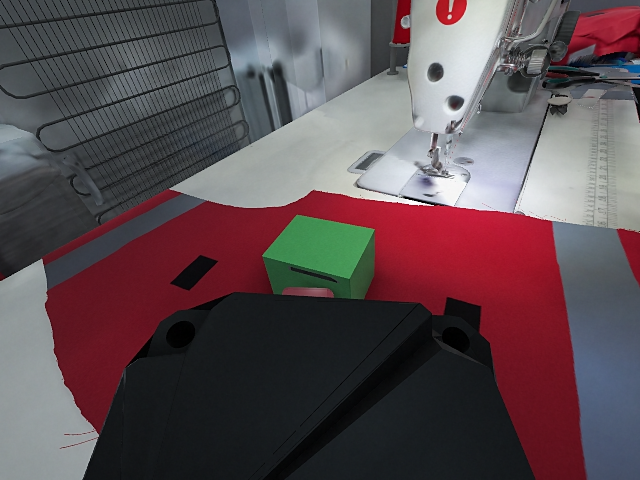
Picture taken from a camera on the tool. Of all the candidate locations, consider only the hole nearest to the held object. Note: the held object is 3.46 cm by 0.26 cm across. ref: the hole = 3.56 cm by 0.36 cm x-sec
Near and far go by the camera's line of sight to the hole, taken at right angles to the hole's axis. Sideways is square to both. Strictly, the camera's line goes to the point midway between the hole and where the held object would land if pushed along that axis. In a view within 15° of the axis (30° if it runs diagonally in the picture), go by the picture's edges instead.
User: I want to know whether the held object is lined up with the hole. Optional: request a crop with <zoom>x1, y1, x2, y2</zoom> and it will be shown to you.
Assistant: <zoom>260, 230, 360, 330</zoom>
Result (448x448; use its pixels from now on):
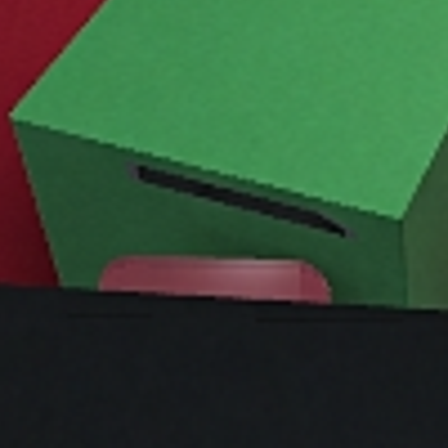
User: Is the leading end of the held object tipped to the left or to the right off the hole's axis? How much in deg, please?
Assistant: 24 degrees left
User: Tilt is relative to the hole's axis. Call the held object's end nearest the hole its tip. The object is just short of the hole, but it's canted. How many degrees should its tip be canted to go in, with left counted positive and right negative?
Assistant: -24°
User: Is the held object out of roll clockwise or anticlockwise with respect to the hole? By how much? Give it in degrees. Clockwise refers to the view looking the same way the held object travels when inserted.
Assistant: 11 degrees clockwise
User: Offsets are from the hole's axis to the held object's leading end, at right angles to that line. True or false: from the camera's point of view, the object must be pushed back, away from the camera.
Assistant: False
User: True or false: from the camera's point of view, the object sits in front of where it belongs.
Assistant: False
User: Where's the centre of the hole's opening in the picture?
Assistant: (237, 199)
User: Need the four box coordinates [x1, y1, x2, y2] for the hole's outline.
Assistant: [135, 164, 339, 234]
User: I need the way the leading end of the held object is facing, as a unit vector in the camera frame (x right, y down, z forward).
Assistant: [-0.01, -0.69, 0.73]
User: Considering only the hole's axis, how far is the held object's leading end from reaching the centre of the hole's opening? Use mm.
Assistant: 8 mm
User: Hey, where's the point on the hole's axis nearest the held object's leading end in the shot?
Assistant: (215, 234)
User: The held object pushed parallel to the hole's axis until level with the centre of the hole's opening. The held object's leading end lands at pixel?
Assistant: (237, 228)
